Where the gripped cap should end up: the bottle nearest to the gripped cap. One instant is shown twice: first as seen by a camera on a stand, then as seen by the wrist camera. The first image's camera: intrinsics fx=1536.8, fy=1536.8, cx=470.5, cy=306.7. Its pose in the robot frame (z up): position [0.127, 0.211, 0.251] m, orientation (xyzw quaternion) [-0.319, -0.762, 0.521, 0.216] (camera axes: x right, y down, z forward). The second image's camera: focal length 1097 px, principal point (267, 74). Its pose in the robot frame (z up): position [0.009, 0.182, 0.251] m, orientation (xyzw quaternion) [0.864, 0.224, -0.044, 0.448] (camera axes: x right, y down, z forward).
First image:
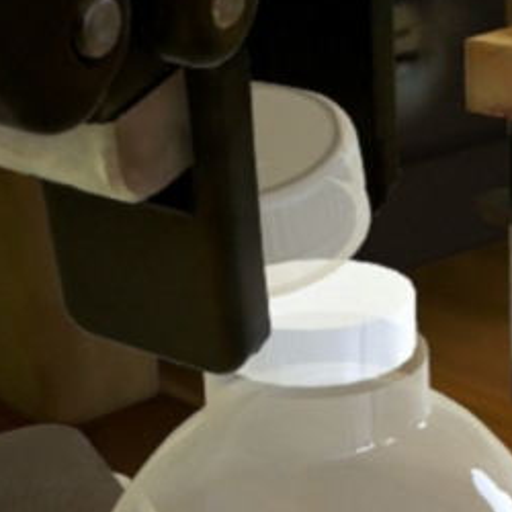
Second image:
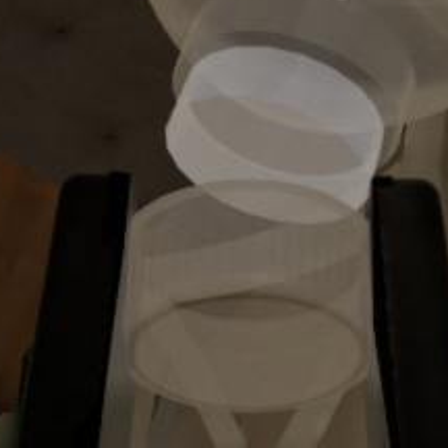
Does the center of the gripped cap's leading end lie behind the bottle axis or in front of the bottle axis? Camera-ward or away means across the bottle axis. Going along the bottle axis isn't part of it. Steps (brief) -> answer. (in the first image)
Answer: The first image: leading end at (245, 228), bottle at (315, 291)
The second image: leading end at (248, 257), bottle at (265, 164)
Let g be the gap along the axis, d the offset away from the first image's camera, and s the offset to the right in the first image
s ≈ -7.3 mm
In the first image it looks 7.4 mm out along the axis: 0.94 g + 0.35 d + 0.01 s = 7.4
In the second image it looks 1.5 mm across the axis (right is positive): -0.75 d - 0.66 s = 1.5
Solving: g = 6.3 mm, d = 4.4 mm
Answer: Behind
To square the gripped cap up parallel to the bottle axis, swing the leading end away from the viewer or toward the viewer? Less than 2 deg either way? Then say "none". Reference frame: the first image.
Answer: Toward
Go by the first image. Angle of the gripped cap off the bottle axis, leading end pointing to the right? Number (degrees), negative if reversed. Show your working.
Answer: Leading end at (245, 228)
10 mm back along its center line: (231, 150)
If it were straight, that would be at (239, 140)
The difference has a component of 8.2 px to the left
At about 9.41 px/mm, that's 8.2 / 9.41 = 0.9 mm
Its back end leans asin(0.9 / 10) = 5° that way, so its leading end points to the right
Answer: 5
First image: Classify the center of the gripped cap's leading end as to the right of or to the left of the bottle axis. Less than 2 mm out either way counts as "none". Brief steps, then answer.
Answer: Leading end at (245, 228), bottle at (315, 291)
Gap along the axis ≈ 6.2 mm
Pushed straight on, it lands at (248, 281)
Its miss has a component of 66.4 px to the left
Scale that way ≈ 9.08 px/mm
Offset = 66.4 / 9.08 = 7.3 mm
Answer: Left
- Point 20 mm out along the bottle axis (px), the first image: (307, 113)
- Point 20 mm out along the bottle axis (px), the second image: (204, 340)
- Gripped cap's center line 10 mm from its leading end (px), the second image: (247, 343)
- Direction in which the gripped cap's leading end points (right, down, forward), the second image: [0.00, -0.74, 0.67]
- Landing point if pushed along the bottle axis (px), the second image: (265, 208)
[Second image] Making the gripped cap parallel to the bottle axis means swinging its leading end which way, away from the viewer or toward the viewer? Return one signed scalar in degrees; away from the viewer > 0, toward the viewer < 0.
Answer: -7
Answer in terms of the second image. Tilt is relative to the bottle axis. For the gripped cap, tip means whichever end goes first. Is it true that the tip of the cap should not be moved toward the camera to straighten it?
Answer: No
